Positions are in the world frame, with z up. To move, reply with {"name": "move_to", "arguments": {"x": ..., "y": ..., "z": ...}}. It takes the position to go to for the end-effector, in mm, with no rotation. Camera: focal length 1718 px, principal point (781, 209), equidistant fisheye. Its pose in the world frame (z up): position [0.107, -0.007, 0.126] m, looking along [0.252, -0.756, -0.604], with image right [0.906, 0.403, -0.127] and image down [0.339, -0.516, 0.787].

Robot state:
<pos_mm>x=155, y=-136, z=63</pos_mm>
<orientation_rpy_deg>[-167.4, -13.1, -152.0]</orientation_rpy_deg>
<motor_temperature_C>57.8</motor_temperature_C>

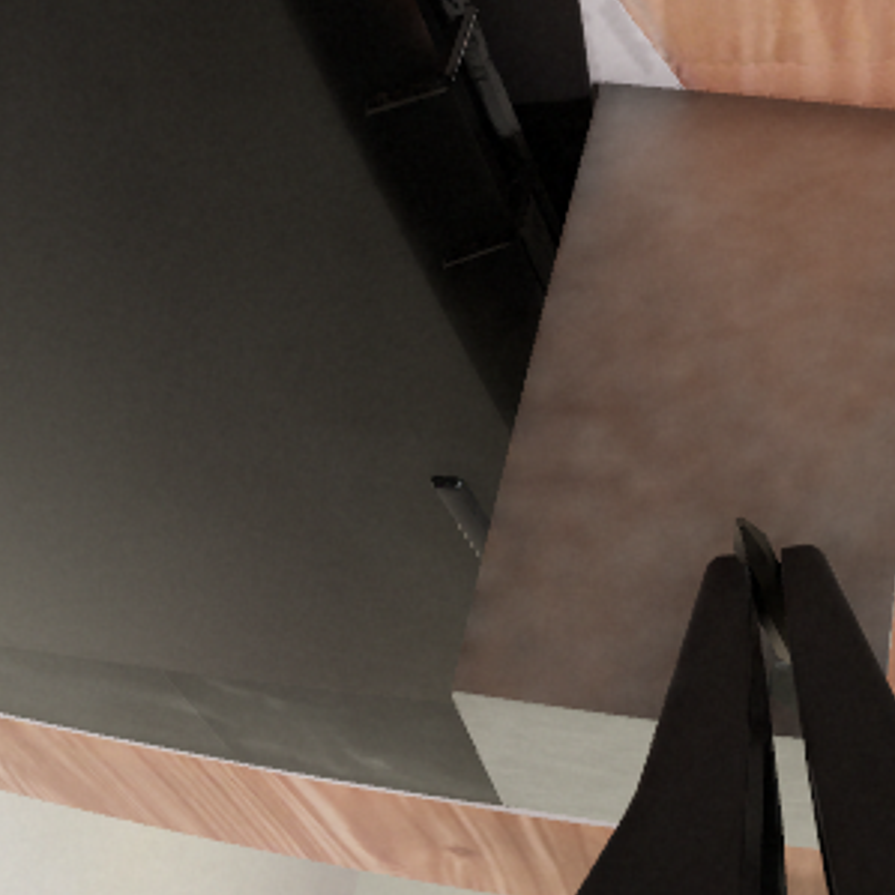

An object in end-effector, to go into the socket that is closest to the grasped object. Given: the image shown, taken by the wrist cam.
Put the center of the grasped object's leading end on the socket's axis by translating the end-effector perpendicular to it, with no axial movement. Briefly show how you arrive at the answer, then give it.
Now at x=155, y=-136, z=63
Move by x=0, y=0, z=-3
x: 155 + 0 = 155
y: -136 + 0 = -136
z: 63 - 3 = 60
Answer: {"name": "move_to", "arguments": {"x": 155, "y": -136, "z": 60}}

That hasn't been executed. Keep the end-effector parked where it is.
{"name": "move_to", "arguments": {"x": 155, "y": -136, "z": 63}}

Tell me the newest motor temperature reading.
57.8 C
